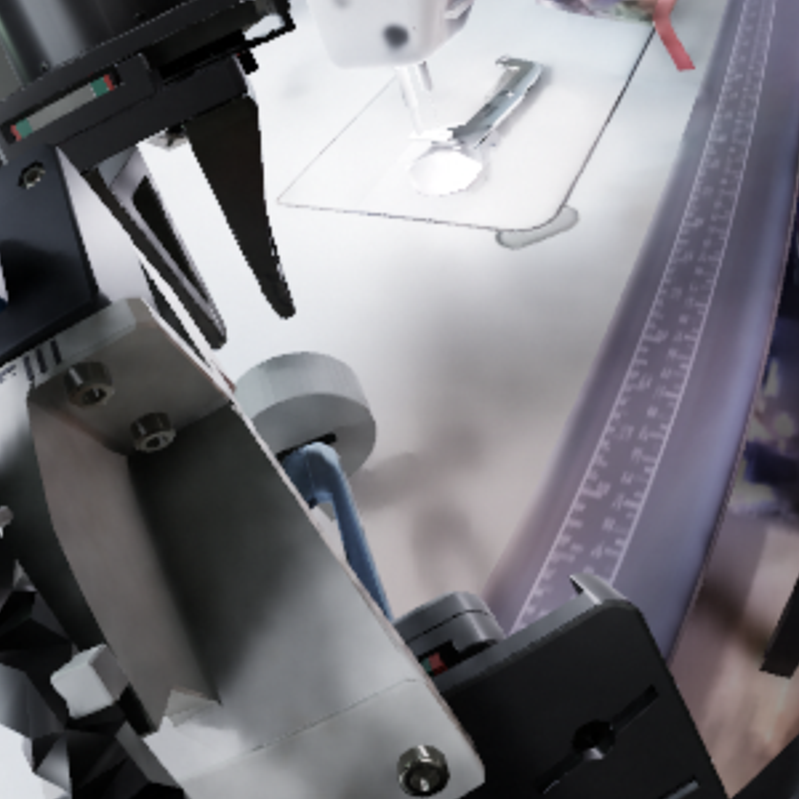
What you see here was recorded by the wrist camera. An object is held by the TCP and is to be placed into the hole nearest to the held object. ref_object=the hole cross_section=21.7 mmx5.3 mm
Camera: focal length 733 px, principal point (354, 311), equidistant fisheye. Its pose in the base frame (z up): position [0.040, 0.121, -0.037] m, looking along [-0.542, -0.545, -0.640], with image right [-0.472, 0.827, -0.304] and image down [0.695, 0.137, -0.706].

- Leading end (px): (304, 450)

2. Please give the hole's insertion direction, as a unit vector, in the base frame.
[-0.71, -0.70, 0.00]
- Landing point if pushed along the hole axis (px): (301, 442)
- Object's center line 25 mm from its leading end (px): (320, 510)

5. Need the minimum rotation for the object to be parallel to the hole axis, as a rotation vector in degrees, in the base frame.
[0, 0, 0]
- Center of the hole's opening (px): (305, 448)

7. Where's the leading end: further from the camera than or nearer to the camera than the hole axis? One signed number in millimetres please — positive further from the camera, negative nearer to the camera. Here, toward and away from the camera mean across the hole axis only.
-3
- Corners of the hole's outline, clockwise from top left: (272, 454), (333, 431), (338, 441), (277, 464)

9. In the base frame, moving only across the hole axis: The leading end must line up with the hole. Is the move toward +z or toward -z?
-z
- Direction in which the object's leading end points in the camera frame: [-0.24, -0.59, 0.77]
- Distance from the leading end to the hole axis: 3 mm
